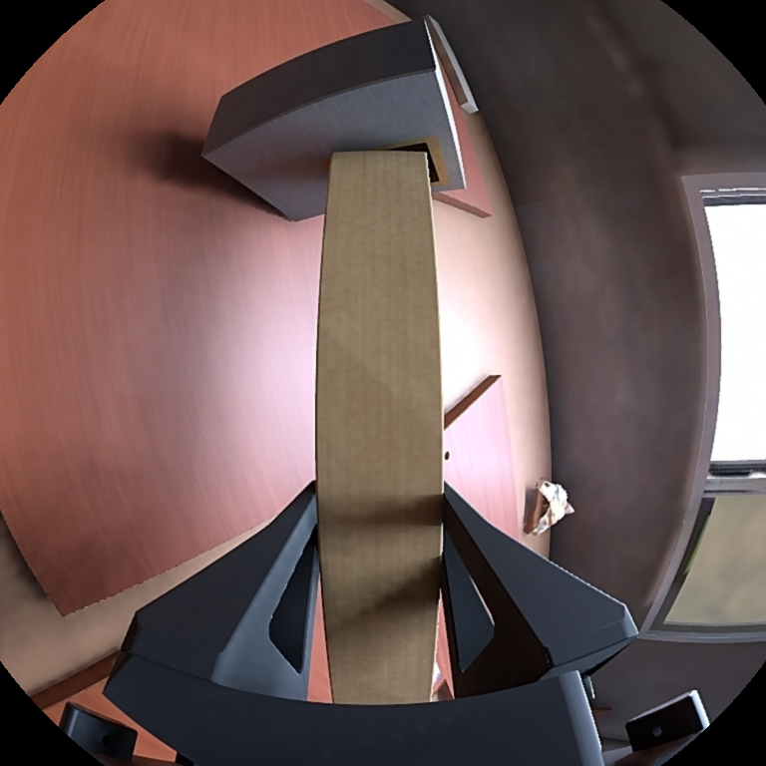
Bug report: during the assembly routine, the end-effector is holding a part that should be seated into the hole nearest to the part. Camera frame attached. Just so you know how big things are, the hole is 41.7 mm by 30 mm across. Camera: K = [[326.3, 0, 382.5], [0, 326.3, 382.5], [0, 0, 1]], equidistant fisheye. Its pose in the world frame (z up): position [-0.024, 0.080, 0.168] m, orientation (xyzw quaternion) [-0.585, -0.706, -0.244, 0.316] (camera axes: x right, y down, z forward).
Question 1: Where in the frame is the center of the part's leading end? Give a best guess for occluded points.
(378, 171)
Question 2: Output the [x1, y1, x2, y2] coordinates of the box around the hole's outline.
[331, 142, 439, 196]
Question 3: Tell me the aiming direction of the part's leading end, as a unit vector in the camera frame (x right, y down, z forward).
[-0.01, -0.99, 0.12]
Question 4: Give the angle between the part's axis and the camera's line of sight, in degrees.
46°
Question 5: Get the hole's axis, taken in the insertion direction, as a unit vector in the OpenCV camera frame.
[-0.02, -1.00, 0.02]
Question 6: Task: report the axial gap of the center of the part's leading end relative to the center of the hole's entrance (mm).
3.6 mm
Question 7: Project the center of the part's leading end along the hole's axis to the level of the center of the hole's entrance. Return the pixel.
(378, 165)
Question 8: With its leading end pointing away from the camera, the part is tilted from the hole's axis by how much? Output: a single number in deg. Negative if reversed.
6
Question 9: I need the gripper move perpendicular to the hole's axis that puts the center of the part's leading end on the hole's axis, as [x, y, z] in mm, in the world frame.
[-1.2, 6.1, 0.1]
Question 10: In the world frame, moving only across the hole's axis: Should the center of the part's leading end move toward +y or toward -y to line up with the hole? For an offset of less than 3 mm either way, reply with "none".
+y
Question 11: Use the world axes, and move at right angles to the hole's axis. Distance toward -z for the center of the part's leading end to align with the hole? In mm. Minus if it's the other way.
-0.1
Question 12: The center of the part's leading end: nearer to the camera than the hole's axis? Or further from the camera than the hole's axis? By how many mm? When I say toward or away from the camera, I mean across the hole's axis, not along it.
Nearer, 4.6 mm
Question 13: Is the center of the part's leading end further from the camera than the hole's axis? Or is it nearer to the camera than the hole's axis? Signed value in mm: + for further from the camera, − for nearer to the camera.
-4.6
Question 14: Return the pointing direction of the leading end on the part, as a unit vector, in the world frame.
[-0.99, -0.12, -0.06]
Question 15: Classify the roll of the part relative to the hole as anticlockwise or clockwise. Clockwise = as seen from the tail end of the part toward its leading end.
Clockwise
